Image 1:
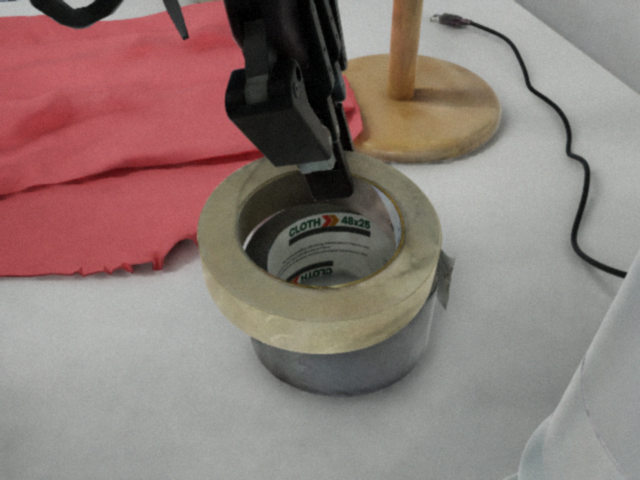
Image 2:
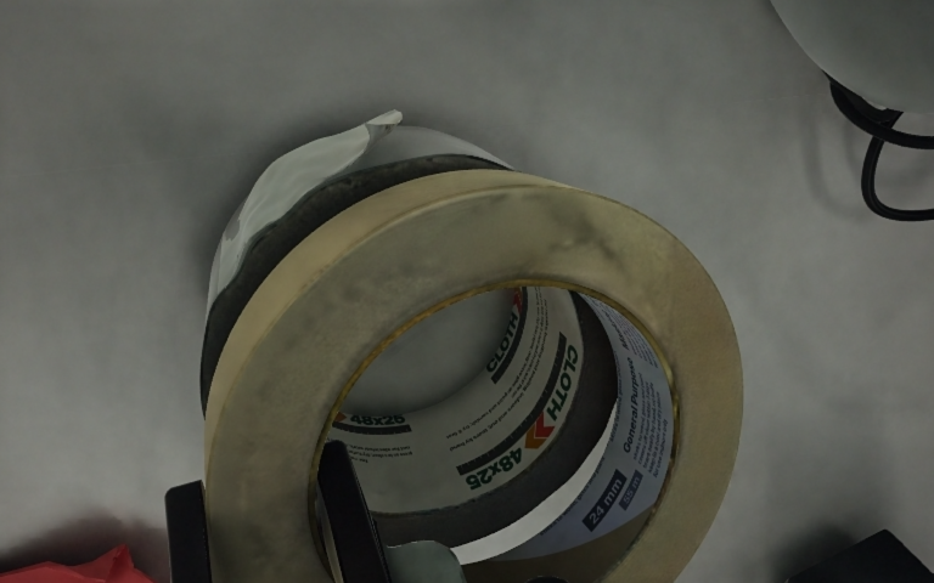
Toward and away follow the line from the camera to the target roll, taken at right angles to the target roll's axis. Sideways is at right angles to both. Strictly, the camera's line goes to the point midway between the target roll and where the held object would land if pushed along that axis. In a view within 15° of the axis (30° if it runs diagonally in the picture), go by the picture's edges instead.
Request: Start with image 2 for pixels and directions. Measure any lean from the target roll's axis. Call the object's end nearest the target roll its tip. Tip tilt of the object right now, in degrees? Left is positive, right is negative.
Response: +5°
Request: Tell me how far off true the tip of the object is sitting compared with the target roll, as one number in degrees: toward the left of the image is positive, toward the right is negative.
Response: 5°
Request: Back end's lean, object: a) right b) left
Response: a
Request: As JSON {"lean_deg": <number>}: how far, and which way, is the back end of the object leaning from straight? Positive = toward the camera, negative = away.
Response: {"lean_deg": 2}
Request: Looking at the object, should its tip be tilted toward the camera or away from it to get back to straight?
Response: toward
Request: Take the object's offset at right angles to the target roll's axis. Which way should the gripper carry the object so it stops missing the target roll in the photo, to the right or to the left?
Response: It should carry it to the left.
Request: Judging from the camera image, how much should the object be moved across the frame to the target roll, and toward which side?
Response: 2 mm toward the left
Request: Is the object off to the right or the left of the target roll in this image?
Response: The right
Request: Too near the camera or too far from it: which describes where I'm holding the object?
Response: Too far from it.
